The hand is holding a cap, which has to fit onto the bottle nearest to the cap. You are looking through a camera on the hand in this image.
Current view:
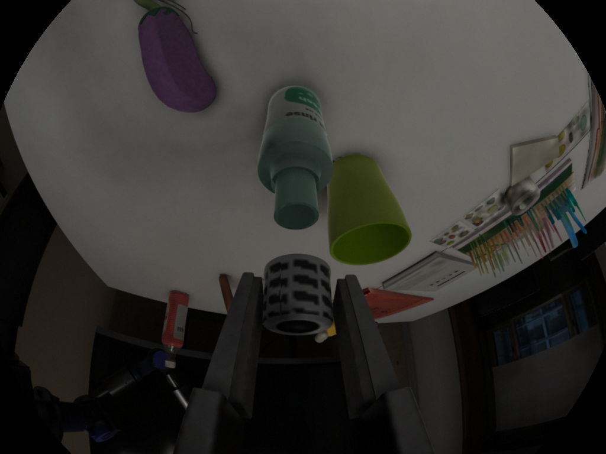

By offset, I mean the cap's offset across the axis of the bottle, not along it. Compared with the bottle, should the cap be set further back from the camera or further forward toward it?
Further forward
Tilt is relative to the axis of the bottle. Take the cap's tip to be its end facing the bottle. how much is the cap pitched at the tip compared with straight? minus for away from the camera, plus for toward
-8.3°
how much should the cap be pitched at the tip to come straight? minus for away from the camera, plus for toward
+8.3°
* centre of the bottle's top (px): [296, 216]
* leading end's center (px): [297, 273]
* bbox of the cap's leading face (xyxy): [264, 253, 330, 288]
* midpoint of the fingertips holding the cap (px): [299, 293]
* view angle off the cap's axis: 58.3 degrees
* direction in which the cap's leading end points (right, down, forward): [-0.02, -0.72, 0.69]
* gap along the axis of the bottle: 24 mm
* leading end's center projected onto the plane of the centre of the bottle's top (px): [296, 225]
